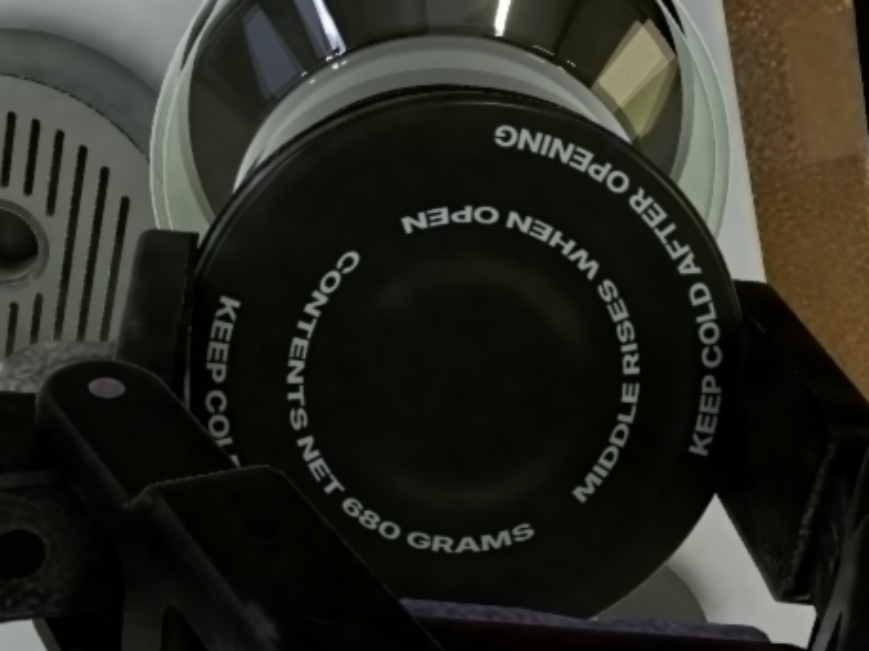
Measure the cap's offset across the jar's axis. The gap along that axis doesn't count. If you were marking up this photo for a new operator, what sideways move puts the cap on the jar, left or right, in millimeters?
Left, 0.7 mm
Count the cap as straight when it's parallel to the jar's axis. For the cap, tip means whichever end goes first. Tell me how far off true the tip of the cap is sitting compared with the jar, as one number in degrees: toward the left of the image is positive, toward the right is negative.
9°
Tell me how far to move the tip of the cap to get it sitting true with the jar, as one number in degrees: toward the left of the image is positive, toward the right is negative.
-9°
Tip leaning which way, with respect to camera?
Away from the camera.
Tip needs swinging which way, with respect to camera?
Toward the camera.
